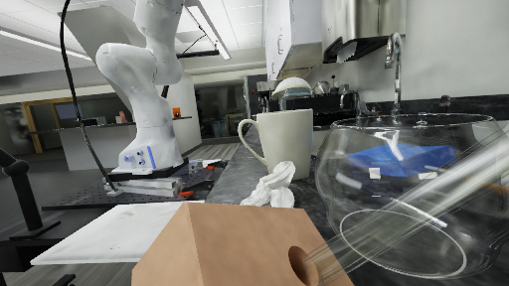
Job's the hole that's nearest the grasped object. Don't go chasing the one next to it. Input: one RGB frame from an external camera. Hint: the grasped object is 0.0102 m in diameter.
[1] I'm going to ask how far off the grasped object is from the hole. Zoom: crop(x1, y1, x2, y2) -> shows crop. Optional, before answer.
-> crop(260, 126, 420, 286)
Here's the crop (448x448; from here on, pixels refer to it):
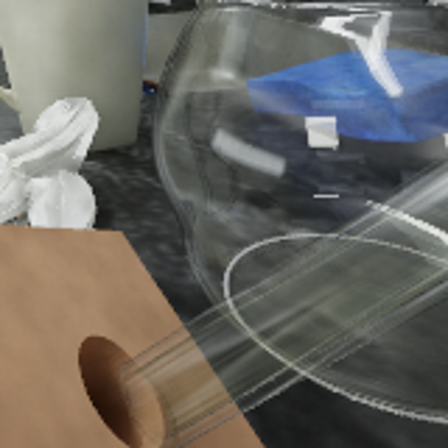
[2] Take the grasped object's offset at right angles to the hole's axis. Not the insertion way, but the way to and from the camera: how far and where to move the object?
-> 2.0 mm closer to the camera
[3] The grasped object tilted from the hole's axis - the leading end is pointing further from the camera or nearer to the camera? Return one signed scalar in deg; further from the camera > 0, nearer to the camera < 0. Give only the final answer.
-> -3
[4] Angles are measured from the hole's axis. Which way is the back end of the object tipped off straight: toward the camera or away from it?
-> The back end is tipped away from the camera.
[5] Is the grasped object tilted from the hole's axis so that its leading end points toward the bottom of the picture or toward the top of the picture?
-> up
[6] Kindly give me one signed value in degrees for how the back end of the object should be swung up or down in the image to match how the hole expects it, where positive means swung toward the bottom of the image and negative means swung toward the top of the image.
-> -3°
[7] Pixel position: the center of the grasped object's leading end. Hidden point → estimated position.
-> (147, 405)
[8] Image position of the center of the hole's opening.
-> (121, 389)
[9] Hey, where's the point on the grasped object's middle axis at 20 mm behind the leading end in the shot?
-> (280, 325)
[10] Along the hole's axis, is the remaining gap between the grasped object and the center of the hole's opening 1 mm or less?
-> yes
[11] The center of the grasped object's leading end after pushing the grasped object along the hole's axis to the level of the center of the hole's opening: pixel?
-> (143, 409)
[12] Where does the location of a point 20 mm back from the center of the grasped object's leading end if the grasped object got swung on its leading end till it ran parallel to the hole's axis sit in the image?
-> (271, 317)
